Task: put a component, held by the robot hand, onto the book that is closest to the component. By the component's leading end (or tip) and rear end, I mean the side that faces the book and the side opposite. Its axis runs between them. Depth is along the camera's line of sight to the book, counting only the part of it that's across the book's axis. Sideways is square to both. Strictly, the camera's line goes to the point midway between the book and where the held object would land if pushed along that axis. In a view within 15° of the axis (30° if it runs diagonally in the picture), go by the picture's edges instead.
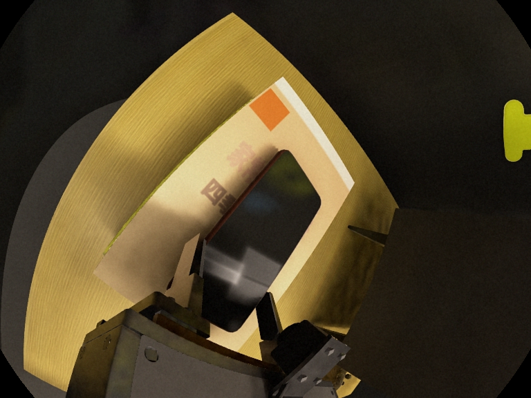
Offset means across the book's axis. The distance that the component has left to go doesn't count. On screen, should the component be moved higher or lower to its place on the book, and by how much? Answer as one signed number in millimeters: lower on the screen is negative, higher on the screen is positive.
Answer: +18.2 mm
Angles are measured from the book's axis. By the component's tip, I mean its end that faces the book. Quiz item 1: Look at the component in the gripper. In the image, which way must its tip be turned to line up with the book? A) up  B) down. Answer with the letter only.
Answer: A
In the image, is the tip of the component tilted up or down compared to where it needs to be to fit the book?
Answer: down
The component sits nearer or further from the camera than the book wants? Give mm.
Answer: Nearer, 8.0 mm.
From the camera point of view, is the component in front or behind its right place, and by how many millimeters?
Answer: In front, 8.0 mm
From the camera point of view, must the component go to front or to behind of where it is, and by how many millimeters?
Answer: To behind, 8.0 mm
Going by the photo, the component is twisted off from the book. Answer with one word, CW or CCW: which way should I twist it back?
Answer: CCW
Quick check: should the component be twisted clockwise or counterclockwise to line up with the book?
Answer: counterclockwise
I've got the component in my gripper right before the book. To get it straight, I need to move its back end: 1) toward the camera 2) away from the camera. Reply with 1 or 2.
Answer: 1
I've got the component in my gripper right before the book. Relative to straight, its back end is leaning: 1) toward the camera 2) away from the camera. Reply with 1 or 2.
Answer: 2
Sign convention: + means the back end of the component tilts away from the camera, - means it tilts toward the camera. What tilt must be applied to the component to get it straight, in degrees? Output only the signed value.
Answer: -5
